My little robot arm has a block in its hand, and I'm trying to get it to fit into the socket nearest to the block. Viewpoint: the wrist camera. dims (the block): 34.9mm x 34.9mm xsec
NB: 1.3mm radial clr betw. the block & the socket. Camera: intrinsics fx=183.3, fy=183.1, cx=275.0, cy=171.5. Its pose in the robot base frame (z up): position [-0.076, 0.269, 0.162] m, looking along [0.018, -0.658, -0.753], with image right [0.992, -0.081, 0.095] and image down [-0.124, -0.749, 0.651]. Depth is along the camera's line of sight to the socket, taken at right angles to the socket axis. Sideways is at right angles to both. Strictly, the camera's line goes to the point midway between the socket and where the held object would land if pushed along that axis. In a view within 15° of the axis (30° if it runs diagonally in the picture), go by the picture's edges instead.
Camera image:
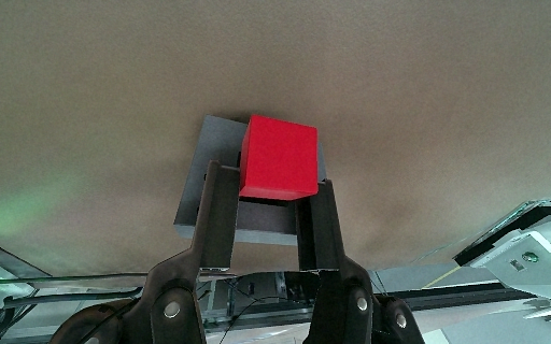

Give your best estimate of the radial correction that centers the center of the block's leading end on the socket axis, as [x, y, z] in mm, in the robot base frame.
[0.2, 0.1, -0.4]
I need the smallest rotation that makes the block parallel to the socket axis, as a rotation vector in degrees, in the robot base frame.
[-14, 6, -1]
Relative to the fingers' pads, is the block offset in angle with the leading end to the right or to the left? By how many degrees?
Right, 0.2°
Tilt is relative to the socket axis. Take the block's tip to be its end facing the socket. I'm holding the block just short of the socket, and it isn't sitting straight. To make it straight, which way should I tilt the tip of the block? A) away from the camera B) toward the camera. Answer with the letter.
B
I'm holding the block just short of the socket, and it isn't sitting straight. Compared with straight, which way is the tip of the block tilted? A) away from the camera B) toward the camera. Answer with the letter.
A
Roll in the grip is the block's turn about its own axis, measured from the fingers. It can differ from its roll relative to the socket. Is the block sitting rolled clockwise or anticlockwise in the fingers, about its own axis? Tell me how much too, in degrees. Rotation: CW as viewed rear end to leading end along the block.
Anticlockwise, 1.7°
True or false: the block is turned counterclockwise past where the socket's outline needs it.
True
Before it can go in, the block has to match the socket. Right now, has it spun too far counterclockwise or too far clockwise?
counterclockwise
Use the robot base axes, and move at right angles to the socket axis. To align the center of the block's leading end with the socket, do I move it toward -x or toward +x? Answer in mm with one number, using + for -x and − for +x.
-0.2
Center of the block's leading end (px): (266, 171)
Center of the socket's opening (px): (262, 178)
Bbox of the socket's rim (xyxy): [231, 151, 288, 207]
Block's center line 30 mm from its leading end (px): (281, 156)
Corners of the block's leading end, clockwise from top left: (242, 141), (292, 150), (291, 200), (236, 195)
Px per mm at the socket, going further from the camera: 1.2
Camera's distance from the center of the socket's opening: 12.7 cm
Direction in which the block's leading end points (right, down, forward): [-0.29, 0.24, 0.93]
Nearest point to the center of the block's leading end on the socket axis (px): (267, 170)
